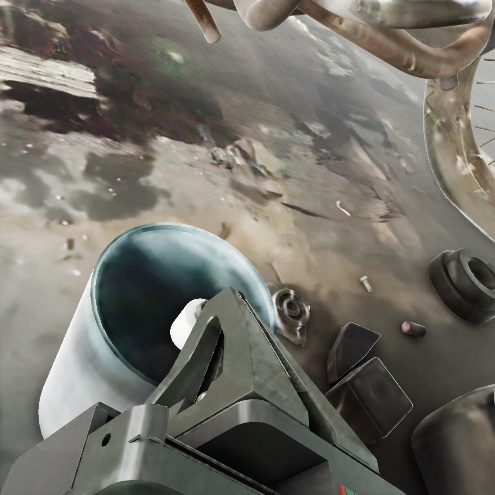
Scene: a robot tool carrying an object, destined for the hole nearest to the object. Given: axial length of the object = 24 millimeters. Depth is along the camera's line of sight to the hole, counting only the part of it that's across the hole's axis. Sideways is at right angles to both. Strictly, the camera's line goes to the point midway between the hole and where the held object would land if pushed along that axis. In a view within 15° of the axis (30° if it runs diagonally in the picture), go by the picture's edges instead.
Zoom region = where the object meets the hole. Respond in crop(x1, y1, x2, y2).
crop(150, 260, 250, 360)
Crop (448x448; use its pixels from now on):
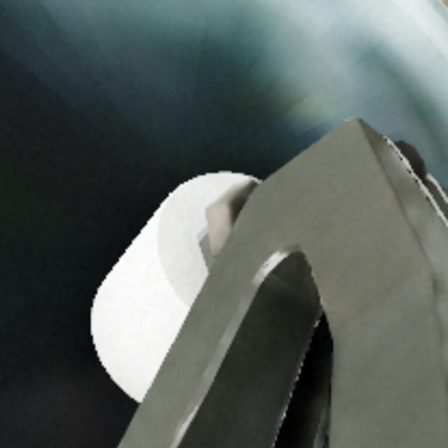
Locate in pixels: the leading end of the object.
(236, 232)
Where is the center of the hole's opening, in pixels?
(243, 253)
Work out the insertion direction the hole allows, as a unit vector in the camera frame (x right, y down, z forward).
[-0.47, 0.58, 0.67]
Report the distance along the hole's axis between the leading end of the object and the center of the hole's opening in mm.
3 mm
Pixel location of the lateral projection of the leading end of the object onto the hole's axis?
(256, 237)
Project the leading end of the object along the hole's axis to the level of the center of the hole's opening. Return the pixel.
(223, 248)
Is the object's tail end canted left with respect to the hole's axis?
No
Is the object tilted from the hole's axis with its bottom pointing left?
Yes
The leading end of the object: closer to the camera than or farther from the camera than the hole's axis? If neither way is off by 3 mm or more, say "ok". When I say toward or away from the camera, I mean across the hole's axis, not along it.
ok
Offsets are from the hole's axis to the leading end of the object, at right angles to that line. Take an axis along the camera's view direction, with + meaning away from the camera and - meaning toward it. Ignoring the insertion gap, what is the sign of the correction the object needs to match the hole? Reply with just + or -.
+
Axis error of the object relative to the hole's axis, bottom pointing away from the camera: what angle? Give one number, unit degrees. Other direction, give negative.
0
